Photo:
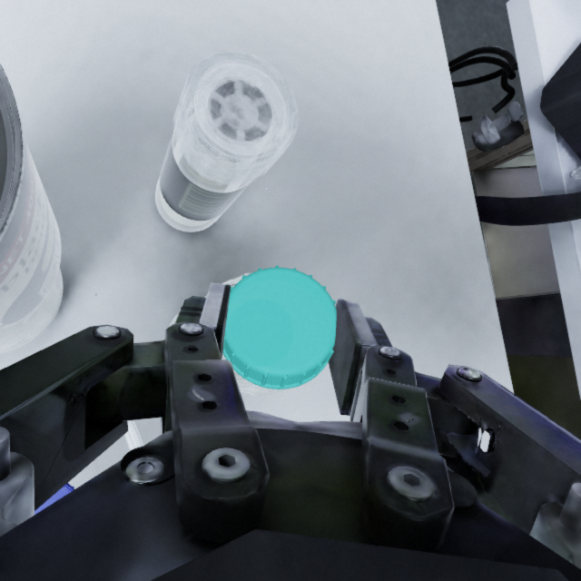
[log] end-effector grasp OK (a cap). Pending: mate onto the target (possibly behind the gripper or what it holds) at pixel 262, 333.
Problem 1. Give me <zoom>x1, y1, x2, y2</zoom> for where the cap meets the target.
<zoom>120, 230, 360, 470</zoom>
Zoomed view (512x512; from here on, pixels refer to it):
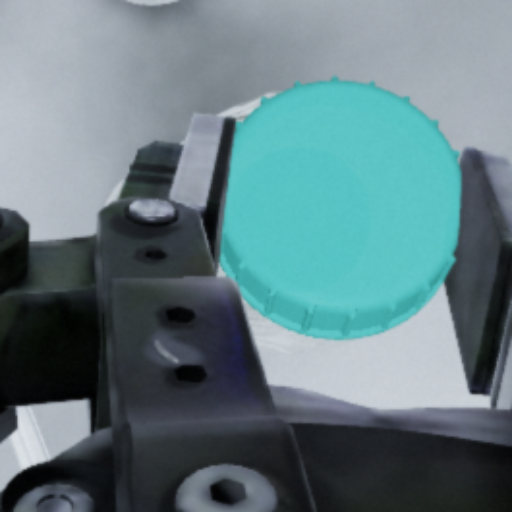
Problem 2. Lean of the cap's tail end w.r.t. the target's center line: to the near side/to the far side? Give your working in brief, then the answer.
Leading end at [335, 215]
10 mm back along its center line: [342, 191]
If it were straight, that would be at [356, 213]
The difference has a component of 10.0 px to the near side
At about 6.18 px/mm, that's 10.0 / 6.18 = 1.6 mm
Its tail end leans asin(1.6 / 10) = 9° that way, so its leading end points to the far side
Answer: Near side
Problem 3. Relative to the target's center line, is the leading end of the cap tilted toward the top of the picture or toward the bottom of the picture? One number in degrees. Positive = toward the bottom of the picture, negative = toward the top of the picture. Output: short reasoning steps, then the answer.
Leading end at [335, 215]
10 mm back along its center line: [342, 191]
If it were straight, that would be at [356, 213]
The difference has a component of 23.0 px toward the top of the picture
At about 6.58 px/mm, that's 23.0 / 6.58 = 3.5 mm
Its tail end leans asin(3.5 / 10) = 20° that way, so its leading end points toward the bottom of the picture
Answer: 20
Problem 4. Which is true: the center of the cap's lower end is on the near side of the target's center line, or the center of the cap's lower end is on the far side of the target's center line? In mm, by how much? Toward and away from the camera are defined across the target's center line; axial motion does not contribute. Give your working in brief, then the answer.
Leading end at [335, 215], target at [303, 220]
Gap along the axis ≈ 19.3 mm
Pushed straight on, it lands at [300, 218]
Its miss has a component of 2.4 px to the near side
Scale that way ≈ 5.39 px/mm
Offset = 2.4 / 5.39 = 0.4 mm
Answer: 0.4 mm to the near side
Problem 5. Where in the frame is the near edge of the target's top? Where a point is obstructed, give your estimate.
[170, 232]
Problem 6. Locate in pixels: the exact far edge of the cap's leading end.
[455, 196]
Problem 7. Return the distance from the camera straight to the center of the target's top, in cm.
19.0 cm
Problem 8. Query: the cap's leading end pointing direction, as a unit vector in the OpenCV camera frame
[-0.14, 0.44, 0.89]
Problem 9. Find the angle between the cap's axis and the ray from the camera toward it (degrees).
22
